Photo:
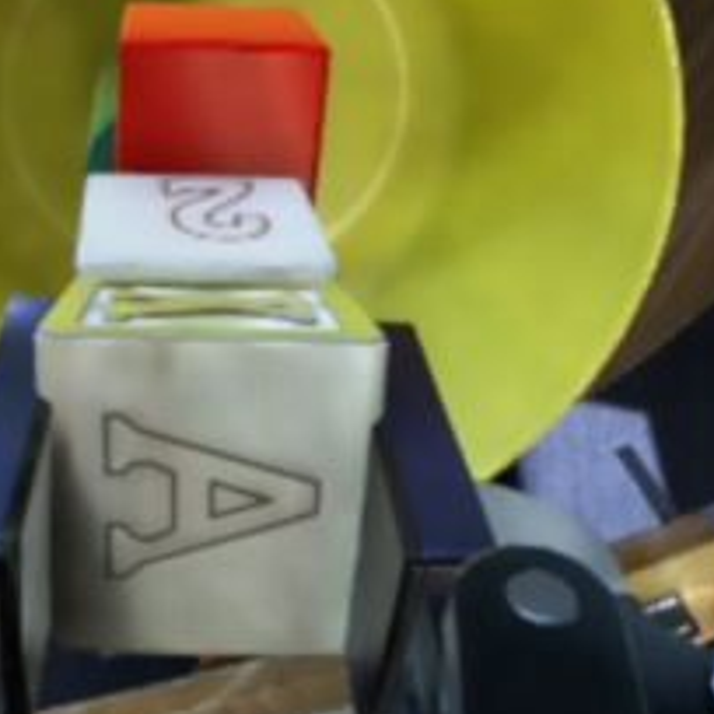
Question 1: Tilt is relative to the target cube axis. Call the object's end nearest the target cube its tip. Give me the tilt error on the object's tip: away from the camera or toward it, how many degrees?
Away from the camera, 17°
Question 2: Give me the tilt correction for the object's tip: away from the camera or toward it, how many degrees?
Toward the camera, 17°
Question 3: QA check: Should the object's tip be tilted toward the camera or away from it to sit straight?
The tip should be tilted 17° toward the camera.
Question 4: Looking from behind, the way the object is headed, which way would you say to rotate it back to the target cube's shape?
Clockwise.
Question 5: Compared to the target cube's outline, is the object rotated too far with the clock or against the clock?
against
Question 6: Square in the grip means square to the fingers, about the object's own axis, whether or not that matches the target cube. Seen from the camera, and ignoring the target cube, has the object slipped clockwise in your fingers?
No
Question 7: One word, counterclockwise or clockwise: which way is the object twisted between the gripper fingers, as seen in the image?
counterclockwise
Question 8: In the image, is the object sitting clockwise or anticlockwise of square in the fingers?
anticlockwise
